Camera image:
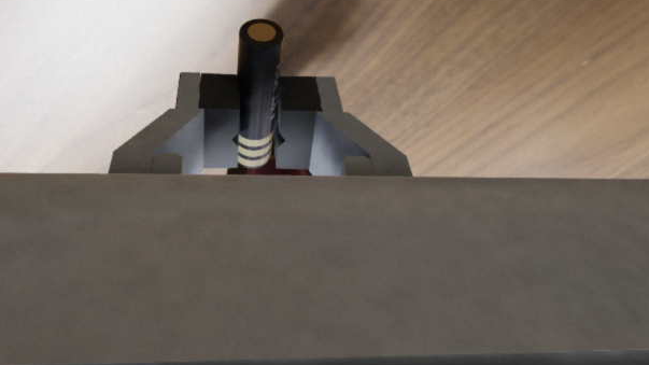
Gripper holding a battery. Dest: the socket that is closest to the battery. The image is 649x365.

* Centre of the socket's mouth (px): (277, 176)
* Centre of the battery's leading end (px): (251, 156)
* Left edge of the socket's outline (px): (252, 172)
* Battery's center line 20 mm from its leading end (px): (255, 106)
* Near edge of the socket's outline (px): (275, 194)
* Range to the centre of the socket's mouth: 19.2 cm
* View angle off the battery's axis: 39 degrees
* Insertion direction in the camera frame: [-0.16, 0.82, 0.55]
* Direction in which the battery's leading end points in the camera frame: [-0.11, 0.71, 0.69]
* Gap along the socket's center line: 10.1 mm
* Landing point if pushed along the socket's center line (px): (247, 183)
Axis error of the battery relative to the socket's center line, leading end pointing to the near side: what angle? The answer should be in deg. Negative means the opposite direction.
-10
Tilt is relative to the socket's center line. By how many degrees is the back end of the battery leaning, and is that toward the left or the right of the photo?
2°, toward the left.
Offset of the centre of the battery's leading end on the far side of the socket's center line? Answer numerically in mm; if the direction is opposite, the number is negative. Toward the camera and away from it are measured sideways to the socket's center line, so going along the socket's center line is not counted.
-4.7
